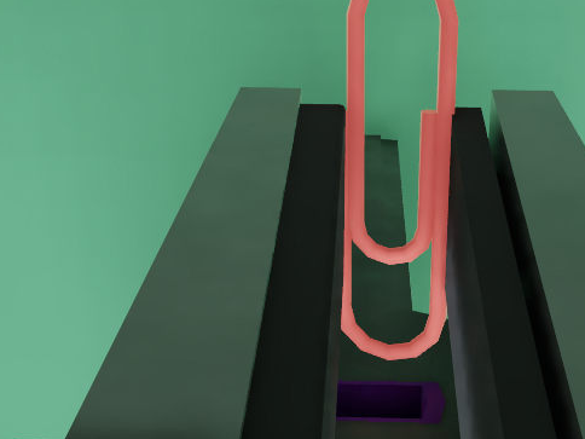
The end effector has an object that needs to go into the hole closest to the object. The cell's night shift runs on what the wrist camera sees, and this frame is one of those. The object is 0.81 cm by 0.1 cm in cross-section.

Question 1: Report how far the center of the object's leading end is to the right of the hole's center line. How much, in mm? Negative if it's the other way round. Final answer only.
2.9
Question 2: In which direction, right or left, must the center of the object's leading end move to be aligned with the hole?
left
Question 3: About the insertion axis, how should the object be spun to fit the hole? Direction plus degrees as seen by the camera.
CCW 11.8°
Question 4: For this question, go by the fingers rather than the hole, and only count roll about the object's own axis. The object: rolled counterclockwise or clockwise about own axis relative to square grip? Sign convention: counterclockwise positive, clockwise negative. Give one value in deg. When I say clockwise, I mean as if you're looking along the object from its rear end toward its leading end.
-13.5
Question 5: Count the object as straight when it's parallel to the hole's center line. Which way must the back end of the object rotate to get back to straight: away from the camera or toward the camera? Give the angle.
Toward the camera, 5.5°
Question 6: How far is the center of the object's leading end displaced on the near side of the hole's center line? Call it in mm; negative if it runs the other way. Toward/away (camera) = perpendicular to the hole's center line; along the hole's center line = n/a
0.1
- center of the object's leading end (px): (389, 360)
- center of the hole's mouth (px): (348, 400)
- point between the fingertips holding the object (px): (393, 186)
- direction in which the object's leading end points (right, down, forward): [0.00, 0.95, 0.32]
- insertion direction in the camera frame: [0.01, 0.91, 0.41]
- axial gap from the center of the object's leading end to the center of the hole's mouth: 3.4 mm
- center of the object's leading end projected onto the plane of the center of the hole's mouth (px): (388, 401)
